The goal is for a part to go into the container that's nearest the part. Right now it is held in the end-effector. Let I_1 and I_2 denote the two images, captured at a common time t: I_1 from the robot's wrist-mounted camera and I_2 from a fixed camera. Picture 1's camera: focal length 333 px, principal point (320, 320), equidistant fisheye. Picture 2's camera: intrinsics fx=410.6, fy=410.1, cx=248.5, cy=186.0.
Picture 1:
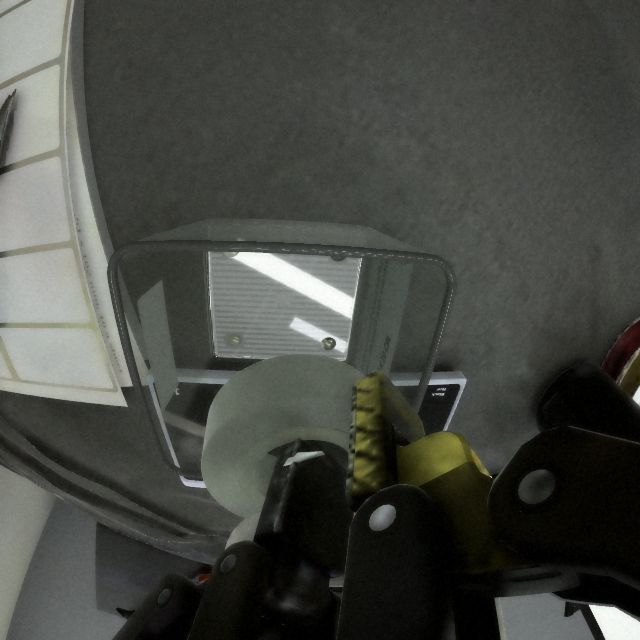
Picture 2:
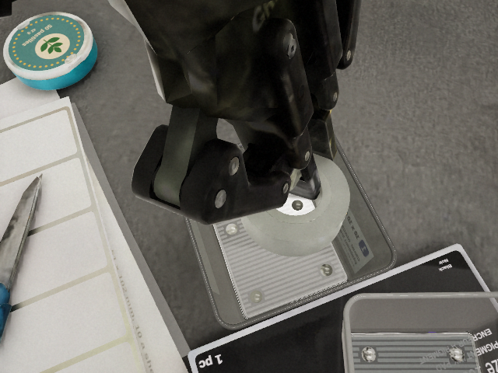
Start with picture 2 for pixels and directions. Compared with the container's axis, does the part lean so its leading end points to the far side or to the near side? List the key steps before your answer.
If it were straight, the part would be seen about 21° from end-on
It's seen about 28° from end-on
Its tail end leans 28 - 21 = 7° to the far side, so its leading end points to the near side
=> Near side

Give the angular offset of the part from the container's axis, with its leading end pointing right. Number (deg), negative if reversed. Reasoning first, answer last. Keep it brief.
Leading end at (291, 208)
10 mm back along its center line: (292, 199)
If it were straight, that would be at (291, 201)
The difference has a component of 0.9 px right
At about 2.0 px/mm, that's 0.9 / 2.0 = 0.4 mm
Its tail end leans asin(0.4 / 10) = 2° that way, so its leading end points left
=> -2

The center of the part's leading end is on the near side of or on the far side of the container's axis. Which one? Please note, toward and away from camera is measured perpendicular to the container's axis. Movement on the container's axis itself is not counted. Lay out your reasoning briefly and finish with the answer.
Picture 2: leading end at (291, 208), container at (277, 212)
Picture 1: leading end at (296, 429), container at (277, 399)
Let g be the gap along the axis, d the offset away from picture 2's camera, and s the offset to the right in picture 2
s ≈ 7.0 mm
In picture 2 it looks 1.9 mm out along the axis: 0.35 g + 0.93 d - 0.04 s = 1.9
In picture 1 it looks 9.1 mm out along the axis: 0.68 g - 0.68 d + 0.29 s = 9.1
Solving: g = 9.3 mm, d = -1.1 mm
=> Near side
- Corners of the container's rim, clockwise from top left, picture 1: (108, 251), (457, 266), (388, 478), (167, 472)
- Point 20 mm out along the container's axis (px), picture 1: (275, 447)
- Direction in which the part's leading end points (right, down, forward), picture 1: [-0.17, -0.40, 0.90]
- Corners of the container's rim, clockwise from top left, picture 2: (171, 168), (322, 116), (399, 262), (222, 329)
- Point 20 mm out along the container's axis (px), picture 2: (277, 198)
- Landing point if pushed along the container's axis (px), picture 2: (290, 214)
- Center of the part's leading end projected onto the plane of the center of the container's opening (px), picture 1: (295, 408)
